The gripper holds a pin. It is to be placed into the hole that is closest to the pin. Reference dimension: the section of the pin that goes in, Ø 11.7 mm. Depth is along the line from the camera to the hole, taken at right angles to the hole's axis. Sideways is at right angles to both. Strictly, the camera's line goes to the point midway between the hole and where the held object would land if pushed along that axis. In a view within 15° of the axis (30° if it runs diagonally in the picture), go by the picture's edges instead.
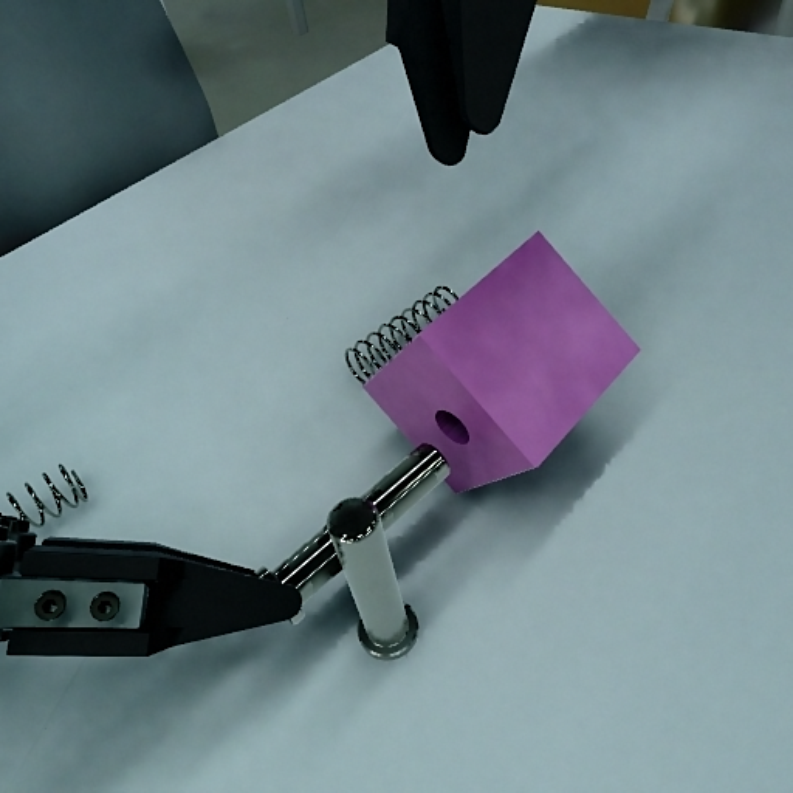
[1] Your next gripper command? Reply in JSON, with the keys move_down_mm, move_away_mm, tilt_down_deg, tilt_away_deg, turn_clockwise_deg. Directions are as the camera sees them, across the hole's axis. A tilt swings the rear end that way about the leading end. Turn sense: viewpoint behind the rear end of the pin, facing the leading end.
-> {"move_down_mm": -3.1, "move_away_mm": -4.0, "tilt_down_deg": 4, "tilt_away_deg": -5, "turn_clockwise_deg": 0}
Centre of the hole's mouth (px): (452, 427)
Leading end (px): (437, 457)
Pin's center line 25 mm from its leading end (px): (371, 514)
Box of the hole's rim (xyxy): [435, 410, 469, 444]
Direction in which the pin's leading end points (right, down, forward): [0.73, -0.58, 0.36]
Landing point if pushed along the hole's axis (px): (455, 439)
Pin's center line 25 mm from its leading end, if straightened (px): (377, 517)
